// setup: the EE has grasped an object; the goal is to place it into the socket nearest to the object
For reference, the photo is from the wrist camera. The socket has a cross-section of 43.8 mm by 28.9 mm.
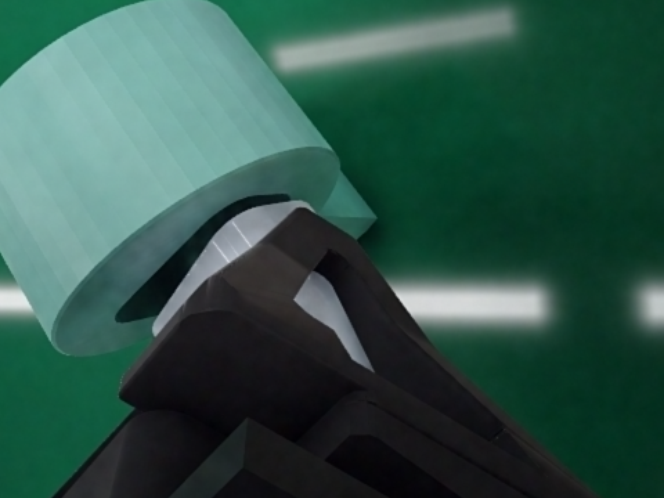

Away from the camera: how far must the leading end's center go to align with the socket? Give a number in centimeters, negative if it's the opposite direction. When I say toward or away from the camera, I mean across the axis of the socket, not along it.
0.05

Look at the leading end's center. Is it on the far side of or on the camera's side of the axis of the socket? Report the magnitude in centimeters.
Camera's side, 0.05 cm
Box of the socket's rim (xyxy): [115, 193, 290, 322]
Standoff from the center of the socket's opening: 0.47 cm

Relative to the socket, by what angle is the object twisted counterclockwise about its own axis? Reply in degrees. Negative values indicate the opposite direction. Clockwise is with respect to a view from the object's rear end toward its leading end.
11
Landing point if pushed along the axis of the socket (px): [216, 250]
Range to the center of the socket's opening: 19.8 cm
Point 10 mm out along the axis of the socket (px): [228, 297]
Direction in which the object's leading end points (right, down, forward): [-0.52, -0.70, 0.48]
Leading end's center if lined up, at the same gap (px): [215, 277]

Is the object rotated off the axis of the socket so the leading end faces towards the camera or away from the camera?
Away

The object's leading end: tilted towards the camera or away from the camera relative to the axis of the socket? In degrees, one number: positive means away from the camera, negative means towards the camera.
6
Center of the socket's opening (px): [203, 259]
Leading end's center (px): [228, 267]
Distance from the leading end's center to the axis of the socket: 0.34 cm
